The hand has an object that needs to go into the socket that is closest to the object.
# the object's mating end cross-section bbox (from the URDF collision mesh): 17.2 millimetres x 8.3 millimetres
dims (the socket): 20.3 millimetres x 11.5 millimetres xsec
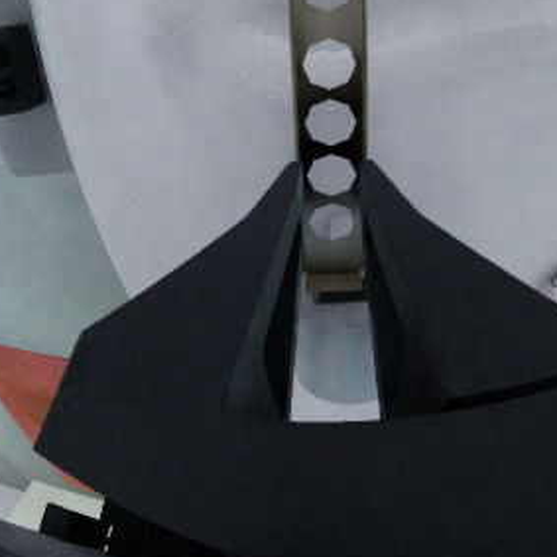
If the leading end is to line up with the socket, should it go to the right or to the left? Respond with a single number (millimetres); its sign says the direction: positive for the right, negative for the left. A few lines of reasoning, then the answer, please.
Leading end at x=333, y=281, socket at x=350, y=289
Gap along the axis ≈ 5.7 mm
Pushed straight in, it lands at x=334, y=296
Its miss has a component of 16.9 px to the left
Scale that way ≈ 3.48 px/mm
Offset = 16.9 / 3.48 = 4.9 mm
Answer: 4.9
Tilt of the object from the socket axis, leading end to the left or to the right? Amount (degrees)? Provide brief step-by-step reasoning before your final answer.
Leading end at x=333, y=281
50 mm back along its center line: x=330, y=128
If it were straight, that would be at x=328, y=118
The difference has a component of 2.4 px to the right
At about 4.19 px/mm, that's 2.4 / 4.19 = 0.6 mm
Its back end leans asin(0.6 / 50) = 1° that way, so its leading end points to the left
Answer: 1° left
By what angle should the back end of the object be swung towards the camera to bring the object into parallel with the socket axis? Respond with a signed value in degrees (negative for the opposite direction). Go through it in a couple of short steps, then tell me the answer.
If it were straight, the object would be seen about 52° from end-on
It's seen about 45° from end-on
Its back end leans 52 - 45 = 7° nearer to the camera, so its leading end points further from the camera
Answer: -7
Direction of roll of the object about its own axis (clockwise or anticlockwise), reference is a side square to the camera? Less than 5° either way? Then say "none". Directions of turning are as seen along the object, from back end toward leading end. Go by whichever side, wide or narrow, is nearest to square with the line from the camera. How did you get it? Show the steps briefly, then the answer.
Across its leading end, its midline runs from x=303, y=281 to x=364, y=280
Square to the camera, that would run from x=303, y=281 to x=364, y=280
So it's rolled about 0°
Answer: none
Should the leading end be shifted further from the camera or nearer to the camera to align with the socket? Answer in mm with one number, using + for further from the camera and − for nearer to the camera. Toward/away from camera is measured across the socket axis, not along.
3.1
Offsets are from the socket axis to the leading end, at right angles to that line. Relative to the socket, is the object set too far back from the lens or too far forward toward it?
Too far forward toward the lens, 3.1 mm.
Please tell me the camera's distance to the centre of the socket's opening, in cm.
14.2 cm
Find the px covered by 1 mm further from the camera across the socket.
2.0
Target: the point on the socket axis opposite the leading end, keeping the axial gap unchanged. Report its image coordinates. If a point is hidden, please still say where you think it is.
x=350, y=274
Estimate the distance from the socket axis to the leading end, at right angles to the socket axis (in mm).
5.8
